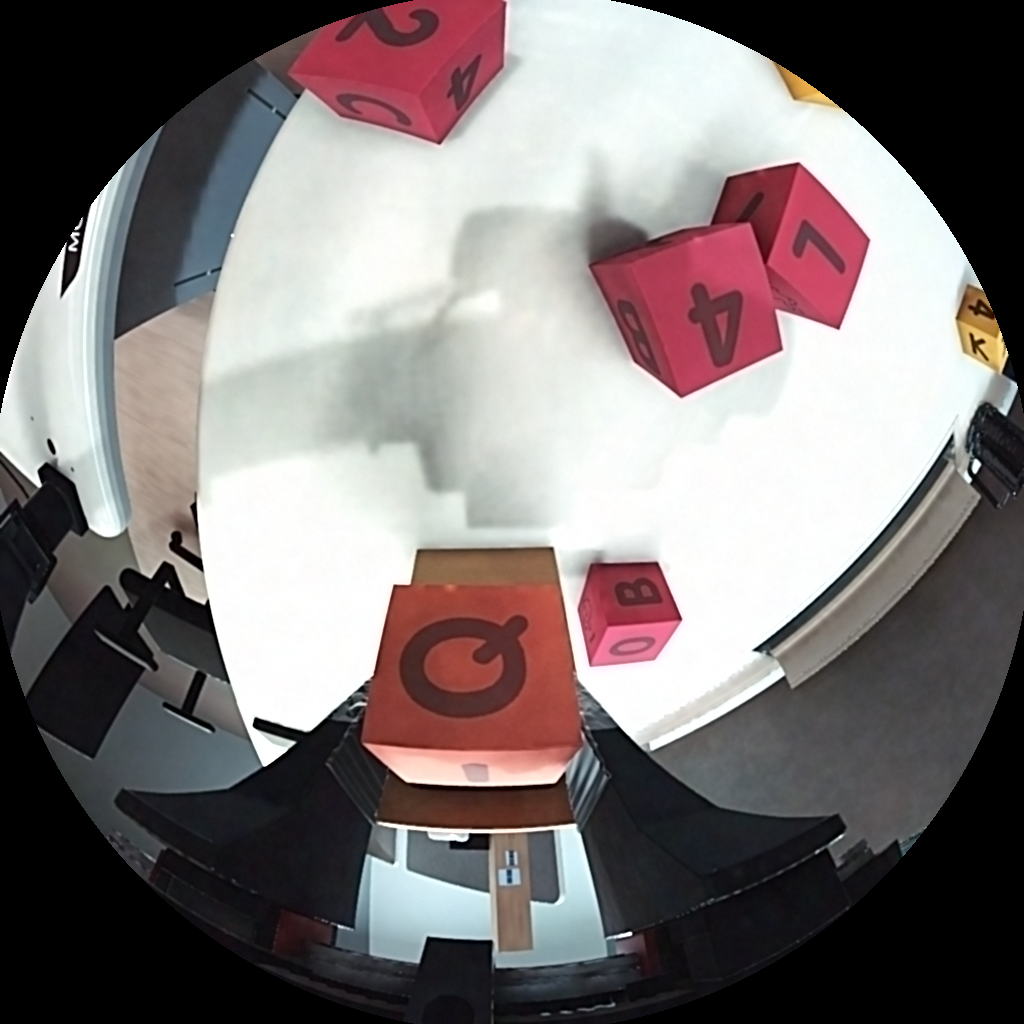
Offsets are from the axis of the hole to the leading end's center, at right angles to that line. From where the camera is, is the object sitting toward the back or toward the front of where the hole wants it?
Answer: front
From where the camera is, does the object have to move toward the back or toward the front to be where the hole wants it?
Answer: back
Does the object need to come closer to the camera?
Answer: No.
